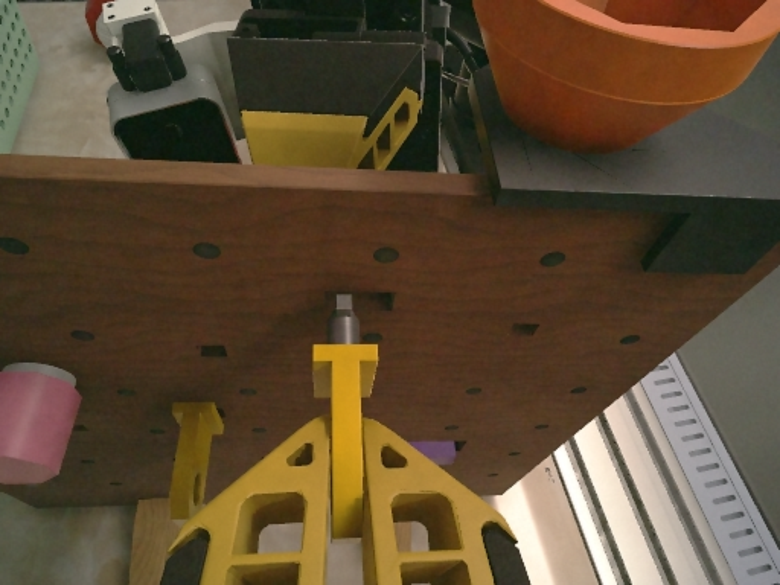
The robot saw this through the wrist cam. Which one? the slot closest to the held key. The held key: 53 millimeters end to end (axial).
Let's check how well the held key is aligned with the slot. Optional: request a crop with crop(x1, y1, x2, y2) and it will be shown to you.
crop(140, 240, 450, 550)
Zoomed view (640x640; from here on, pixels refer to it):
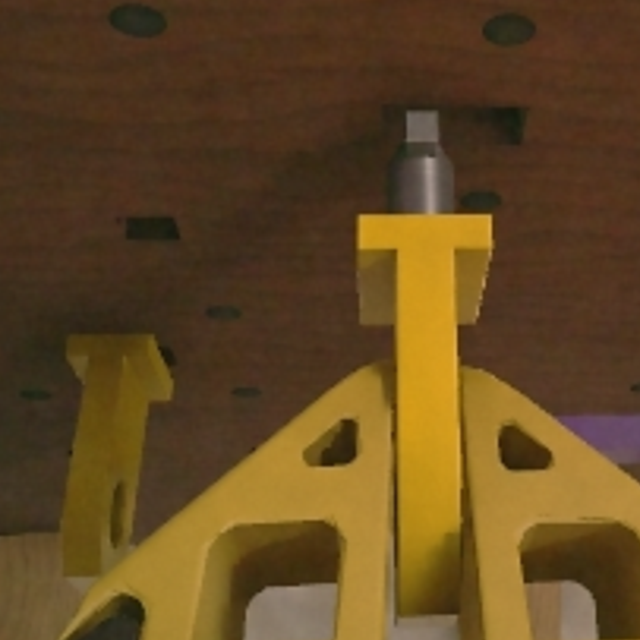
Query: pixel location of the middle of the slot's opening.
(453, 124)
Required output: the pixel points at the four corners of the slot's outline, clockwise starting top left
(382, 104), (528, 106), (520, 143), (382, 142)
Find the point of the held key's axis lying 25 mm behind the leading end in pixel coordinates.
(422, 344)
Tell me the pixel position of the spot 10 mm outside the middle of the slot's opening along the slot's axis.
(455, 194)
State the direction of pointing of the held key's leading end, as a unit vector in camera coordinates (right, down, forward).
[-0.06, -0.87, 0.49]
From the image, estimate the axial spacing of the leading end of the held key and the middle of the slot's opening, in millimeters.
5
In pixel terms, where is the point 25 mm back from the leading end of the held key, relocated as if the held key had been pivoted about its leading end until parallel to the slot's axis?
(419, 339)
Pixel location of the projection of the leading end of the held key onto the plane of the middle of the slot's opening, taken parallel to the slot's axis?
(419, 110)
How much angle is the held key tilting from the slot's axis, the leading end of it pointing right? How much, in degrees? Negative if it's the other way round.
-1
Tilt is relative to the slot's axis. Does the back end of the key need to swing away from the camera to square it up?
No
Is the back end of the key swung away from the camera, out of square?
Yes
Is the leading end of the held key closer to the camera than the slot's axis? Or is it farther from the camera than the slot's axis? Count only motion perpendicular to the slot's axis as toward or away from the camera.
Closer
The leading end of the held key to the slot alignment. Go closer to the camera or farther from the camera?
Farther
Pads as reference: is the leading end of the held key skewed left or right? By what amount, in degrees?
1° left
